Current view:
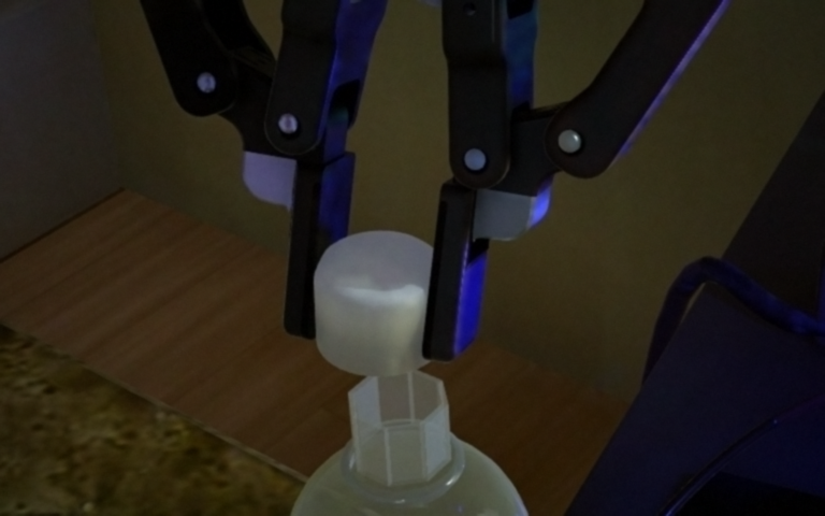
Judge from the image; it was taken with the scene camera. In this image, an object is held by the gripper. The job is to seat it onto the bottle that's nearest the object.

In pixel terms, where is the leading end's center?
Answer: (381, 336)
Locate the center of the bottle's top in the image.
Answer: (398, 398)
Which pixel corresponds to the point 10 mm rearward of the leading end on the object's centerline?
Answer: (379, 298)
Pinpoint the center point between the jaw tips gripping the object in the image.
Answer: (379, 338)
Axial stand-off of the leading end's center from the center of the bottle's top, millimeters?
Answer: 17 mm
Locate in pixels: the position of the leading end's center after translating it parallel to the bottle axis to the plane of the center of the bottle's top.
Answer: (385, 398)
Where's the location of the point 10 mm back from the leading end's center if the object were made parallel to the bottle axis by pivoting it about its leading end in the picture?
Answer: (378, 298)
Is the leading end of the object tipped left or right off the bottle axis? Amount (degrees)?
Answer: 1 degree left
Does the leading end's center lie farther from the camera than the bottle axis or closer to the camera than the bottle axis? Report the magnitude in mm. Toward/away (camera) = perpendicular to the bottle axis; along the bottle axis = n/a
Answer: 0 mm
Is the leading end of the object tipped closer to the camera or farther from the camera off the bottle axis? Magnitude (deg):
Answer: 1 degree farther
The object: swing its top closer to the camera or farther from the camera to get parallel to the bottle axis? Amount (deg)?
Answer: 1 degree farther
